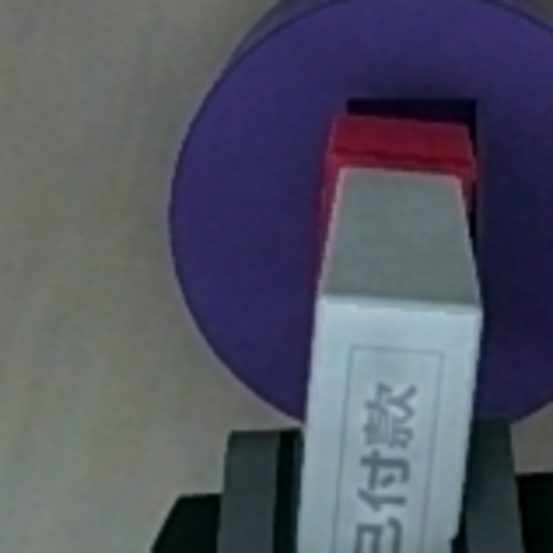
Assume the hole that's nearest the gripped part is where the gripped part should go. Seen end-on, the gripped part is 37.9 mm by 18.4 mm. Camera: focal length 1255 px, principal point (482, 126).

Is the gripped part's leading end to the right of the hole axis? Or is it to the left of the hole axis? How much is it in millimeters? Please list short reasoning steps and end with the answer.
Leading end at (389, 248), hole at (414, 228)
Gap along the axis ≈ 13.9 mm
Pushed straight in, it lands at (389, 217)
Its miss has a component of 25.2 px to the left
Scale that way ≈ 6.57 px/mm
Offset = 25.2 / 6.57 = 3.8 mm
=> 3.8 mm left

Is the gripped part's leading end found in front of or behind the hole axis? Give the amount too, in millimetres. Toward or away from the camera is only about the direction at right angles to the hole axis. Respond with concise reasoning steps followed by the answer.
Leading end at (389, 248), hole at (414, 228)
Gap along the axis ≈ 13.9 mm
Pushed straight in, it lands at (389, 217)
Its miss has a component of 12.6 px toward the viewer
Scale that way ≈ 6.23 px/mm
Offset = 12.6 / 6.23 = 2.0 mm
=> 2.0 mm in front

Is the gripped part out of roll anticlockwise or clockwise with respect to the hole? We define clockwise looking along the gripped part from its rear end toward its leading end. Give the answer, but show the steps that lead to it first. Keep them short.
Across its leading end, its midline runs from (324, 242) to (453, 253)
Matched to the hole, that would run from (324, 248) to (454, 247)
So it's rolled about 6° clockwise
=> Clockwise

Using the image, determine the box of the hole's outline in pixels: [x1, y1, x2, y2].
[343, 98, 485, 353]

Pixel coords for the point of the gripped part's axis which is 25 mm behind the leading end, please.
(387, 312)

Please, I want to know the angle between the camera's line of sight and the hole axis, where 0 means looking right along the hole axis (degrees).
19

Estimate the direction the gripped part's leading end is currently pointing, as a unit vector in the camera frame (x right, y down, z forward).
[-0.06, -0.22, 0.97]

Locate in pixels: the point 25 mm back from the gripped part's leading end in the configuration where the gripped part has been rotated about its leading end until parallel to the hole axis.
(390, 317)
